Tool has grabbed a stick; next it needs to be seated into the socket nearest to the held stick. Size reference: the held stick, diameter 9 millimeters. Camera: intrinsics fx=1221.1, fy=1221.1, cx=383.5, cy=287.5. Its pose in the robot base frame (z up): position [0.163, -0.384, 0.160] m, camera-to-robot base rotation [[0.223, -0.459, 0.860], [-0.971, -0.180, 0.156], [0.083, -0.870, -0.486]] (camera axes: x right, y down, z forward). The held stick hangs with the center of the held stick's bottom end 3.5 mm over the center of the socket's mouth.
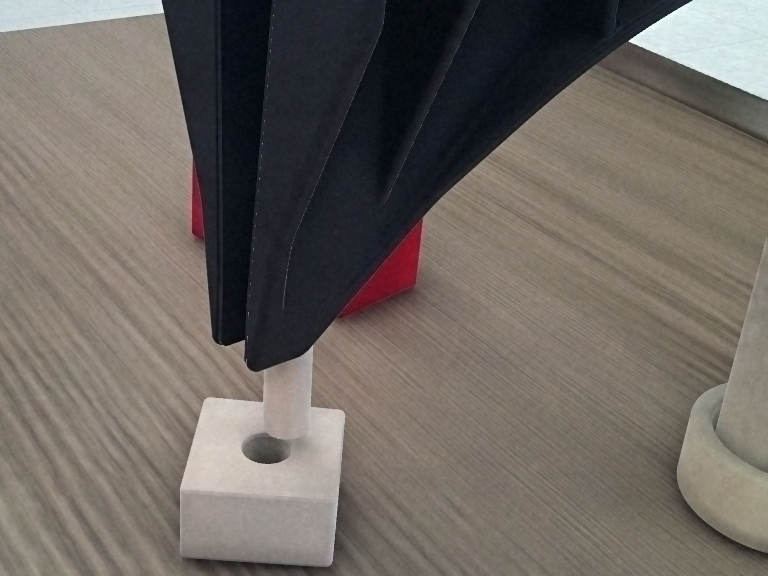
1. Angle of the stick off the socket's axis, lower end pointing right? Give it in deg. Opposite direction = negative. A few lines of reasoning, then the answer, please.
Lower end at (286, 426)
10 mm back along its center line: (287, 383)
If it were straight, that would be at (288, 383)
The difference has a component of 1.1 px left
At about 5.32 px/mm, that's 1.1 / 5.32 = 0.2 mm
Its rear end leans asin(0.2 / 10) = 1° that way, so its lower end points right
So: 1
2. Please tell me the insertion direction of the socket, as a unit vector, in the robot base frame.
[0.00, 0.00, -1.00]
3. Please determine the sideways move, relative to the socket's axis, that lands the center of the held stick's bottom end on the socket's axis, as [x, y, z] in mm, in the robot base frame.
[-2.9, 2.8, 0.0]
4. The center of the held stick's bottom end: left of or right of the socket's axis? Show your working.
Lower end at (286, 426), socket at (267, 446)
Gap along the axis ≈ 3.5 mm
Pushed straight in, it lands at (285, 441)
Its miss has a component of 18.1 px right
Scale that way ≈ 5.19 px/mm
Offset = 18.1 / 5.19 = 3.5 mm
So: right
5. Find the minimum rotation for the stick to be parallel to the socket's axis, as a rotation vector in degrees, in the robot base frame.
[1, 1, 0]
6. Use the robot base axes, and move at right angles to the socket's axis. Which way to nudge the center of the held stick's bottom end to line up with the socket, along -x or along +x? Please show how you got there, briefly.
Move right ≈ -3.5 mm, along [0.27, -0.96, 0.00]
Move farther from the camera ≈ -2.0 mm, along [0.96, 0.27, 0.00]
x: -3.5 × 0.27 + -2.0 × 0.96 = -2.9 mm
So: -x
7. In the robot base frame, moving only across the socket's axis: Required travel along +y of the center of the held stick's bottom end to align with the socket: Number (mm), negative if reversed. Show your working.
Move right ≈ -3.5 mm, along [0.27, -0.96, 0.00]
Move farther from the camera ≈ -2.0 mm, along [0.96, 0.27, 0.00]
y: -3.5 × -0.96 + -2.0 × 0.27 = 2.8 mm
So: 2.8
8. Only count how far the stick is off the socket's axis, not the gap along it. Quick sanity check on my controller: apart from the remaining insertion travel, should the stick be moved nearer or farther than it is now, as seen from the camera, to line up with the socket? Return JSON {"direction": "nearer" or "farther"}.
{"direction": "nearer"}
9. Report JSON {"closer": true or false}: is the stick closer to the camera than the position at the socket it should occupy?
{"closer": false}
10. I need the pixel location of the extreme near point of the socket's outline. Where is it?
(266, 462)
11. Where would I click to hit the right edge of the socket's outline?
(292, 447)
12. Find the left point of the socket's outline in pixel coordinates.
(242, 445)
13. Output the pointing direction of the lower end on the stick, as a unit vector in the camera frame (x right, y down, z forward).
[-0.06, 0.86, 0.50]
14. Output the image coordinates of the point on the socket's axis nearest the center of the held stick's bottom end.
(267, 431)
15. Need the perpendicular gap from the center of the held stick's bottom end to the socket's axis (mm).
4.0
